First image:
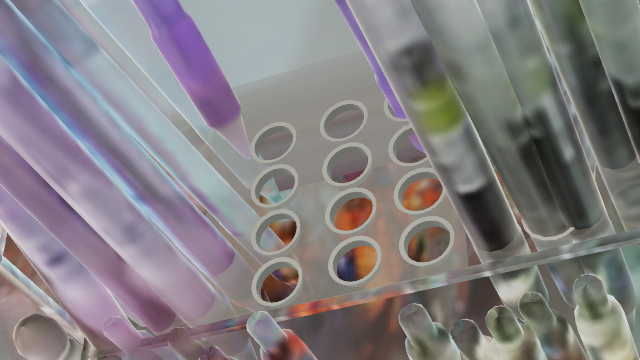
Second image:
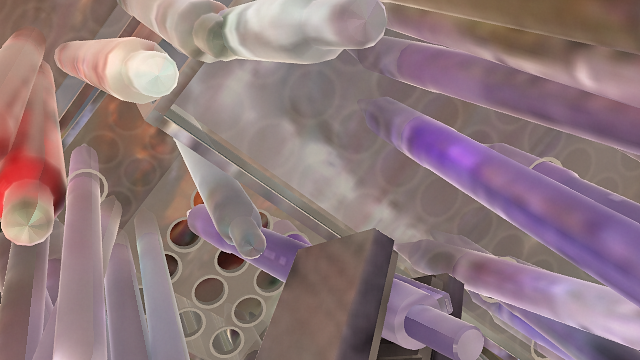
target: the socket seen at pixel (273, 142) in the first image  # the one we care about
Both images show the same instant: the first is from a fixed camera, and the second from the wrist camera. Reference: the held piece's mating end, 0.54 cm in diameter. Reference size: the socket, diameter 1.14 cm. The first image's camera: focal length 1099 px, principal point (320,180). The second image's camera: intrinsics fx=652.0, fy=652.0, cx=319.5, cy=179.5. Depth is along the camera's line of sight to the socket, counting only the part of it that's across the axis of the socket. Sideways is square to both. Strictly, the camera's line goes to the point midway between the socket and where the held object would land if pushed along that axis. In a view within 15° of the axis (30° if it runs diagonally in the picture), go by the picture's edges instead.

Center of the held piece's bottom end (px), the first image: (249,159)
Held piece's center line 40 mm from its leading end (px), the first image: (178,39)
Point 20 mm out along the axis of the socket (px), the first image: (240,96)
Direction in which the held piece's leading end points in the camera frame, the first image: [0.40, 0.73, 0.55]
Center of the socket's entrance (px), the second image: (209,200)
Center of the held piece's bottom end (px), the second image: (188,212)
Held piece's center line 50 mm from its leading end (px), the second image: (240,237)
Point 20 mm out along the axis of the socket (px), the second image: (222,221)
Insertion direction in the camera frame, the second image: [-0.35, -0.31, 0.88]
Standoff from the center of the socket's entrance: 4 mm
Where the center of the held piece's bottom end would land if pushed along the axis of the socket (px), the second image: (186,209)
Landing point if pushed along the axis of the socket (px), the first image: (255,166)
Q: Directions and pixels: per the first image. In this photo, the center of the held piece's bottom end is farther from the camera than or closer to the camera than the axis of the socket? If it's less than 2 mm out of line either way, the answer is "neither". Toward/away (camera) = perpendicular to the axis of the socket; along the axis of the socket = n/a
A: Closer
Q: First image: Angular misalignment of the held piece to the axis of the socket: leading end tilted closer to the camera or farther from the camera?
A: Closer
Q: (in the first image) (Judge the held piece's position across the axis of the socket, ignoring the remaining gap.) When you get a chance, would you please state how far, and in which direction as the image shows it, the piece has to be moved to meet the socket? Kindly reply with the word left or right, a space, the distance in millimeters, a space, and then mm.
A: right 8 mm
